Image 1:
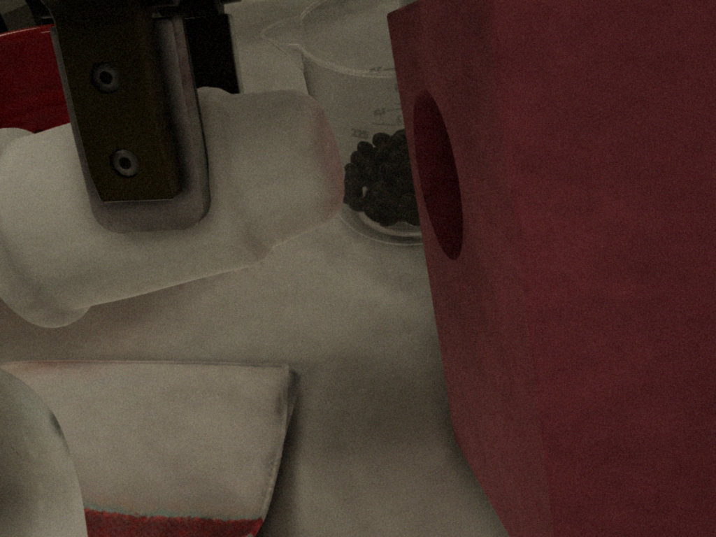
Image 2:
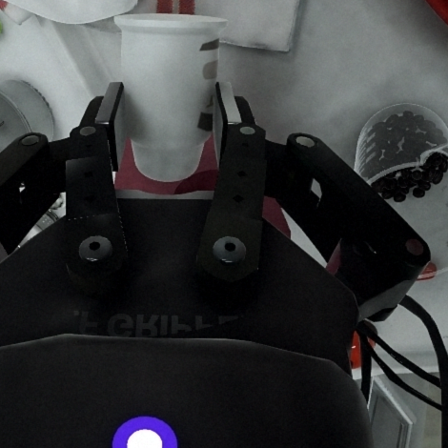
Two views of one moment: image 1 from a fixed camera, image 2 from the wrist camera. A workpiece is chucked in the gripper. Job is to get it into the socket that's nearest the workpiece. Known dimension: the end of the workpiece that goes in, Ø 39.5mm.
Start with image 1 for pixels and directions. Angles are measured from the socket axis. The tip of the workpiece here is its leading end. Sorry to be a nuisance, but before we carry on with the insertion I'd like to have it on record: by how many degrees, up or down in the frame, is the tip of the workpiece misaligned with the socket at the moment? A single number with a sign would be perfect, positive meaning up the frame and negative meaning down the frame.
+3°
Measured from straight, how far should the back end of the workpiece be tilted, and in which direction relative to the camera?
14°, toward the camera
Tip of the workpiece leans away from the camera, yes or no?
No
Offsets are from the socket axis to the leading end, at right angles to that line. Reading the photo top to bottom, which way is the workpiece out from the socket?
Toward the top
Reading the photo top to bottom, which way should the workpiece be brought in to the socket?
Toward the bottom
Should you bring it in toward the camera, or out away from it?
Out away from it
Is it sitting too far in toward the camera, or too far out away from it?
Too far in toward the camera
